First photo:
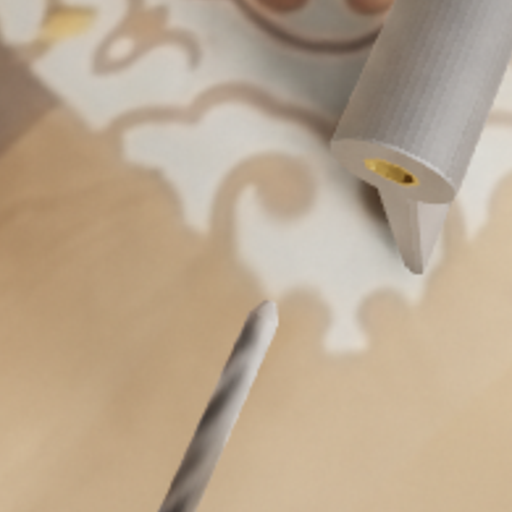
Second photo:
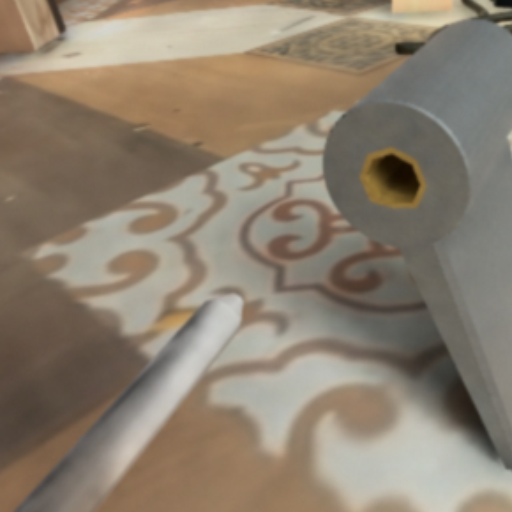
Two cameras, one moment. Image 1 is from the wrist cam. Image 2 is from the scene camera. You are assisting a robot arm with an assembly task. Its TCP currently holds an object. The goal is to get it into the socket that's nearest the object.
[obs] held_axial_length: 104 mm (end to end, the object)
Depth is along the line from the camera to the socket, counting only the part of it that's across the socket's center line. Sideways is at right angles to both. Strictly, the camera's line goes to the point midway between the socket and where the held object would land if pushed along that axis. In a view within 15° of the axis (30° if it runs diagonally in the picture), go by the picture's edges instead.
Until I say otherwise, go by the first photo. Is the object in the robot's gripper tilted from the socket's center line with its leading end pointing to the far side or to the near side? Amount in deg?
Near side, 3°
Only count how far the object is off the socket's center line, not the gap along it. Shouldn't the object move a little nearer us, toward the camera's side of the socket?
Yes
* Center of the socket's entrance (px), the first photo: [391, 172]
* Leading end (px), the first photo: [271, 301]
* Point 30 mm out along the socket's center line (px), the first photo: [323, 333]
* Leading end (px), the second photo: [236, 299]
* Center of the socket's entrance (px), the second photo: [392, 181]
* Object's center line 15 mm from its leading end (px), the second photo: [159, 389]
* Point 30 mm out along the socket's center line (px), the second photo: [296, 301]
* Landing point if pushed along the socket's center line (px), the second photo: [336, 192]
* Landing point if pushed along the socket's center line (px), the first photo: [337, 152]
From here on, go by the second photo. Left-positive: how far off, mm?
5.4 mm
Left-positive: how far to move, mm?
-5.4 mm
